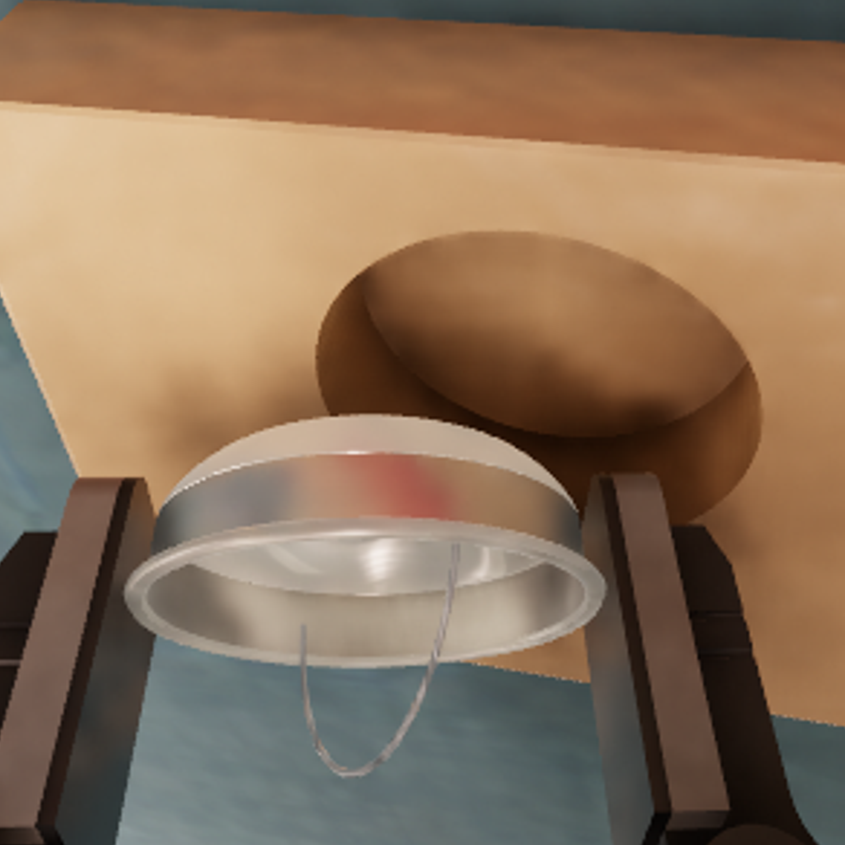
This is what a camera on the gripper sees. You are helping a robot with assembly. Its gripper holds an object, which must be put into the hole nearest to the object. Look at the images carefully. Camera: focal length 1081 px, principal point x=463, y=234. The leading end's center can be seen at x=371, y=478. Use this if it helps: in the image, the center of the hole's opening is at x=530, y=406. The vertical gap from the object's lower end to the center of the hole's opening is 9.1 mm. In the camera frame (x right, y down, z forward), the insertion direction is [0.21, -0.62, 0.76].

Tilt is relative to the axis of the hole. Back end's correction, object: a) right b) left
b
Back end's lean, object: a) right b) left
a
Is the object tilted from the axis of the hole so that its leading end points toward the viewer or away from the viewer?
Toward
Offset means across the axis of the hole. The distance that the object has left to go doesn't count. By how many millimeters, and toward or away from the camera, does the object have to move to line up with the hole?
9.3 mm toward the camera.
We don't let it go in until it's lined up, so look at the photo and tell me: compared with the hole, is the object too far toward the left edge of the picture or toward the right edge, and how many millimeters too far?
Toward the left edge, 15.5 mm
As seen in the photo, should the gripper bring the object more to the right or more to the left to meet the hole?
It should bring it more to the right.
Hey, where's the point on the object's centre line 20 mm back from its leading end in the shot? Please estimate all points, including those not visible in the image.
x=368, y=658
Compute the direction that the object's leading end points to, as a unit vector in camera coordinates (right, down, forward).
[-0.03, -0.83, 0.56]
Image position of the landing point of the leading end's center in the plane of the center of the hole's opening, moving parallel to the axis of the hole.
x=391, y=419
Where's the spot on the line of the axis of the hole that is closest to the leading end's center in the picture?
x=517, y=467
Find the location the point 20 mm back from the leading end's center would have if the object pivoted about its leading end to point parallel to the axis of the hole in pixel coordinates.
x=318, y=632
